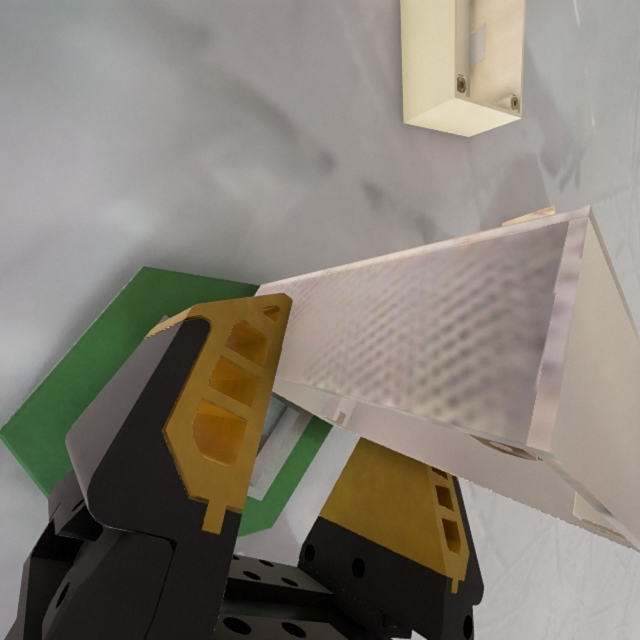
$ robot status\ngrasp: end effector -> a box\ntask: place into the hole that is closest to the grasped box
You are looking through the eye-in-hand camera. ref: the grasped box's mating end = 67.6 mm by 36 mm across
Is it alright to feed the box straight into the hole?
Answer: Not yet. Swing the box's back end 2.8° left and 5.8° toward the bottom of the picture, pivoting on its leading end. Roll it 2.9° clockwise, as seen from its back end. Shift the box 35.7 mm left and 21.6 mm toward the bottom of the picture. Then push it straight in.
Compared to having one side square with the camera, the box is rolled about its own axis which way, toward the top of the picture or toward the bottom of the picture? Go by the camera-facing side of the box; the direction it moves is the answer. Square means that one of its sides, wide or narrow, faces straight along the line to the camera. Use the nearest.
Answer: Up
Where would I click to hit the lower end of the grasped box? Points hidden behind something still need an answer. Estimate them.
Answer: (298, 359)
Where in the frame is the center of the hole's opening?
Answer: (218, 418)
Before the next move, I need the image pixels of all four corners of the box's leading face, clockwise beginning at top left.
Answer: (260, 283), (361, 360), (331, 424), (214, 358)
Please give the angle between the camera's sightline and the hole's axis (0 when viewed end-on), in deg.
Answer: 27.5
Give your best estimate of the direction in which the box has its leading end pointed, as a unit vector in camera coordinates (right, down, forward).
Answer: [-0.57, -0.02, 0.82]
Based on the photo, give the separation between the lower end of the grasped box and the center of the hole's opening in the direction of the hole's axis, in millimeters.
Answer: 5.3
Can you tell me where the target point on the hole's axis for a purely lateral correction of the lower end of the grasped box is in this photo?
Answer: (221, 423)
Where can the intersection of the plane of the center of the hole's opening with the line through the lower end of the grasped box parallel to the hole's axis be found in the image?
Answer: (293, 356)
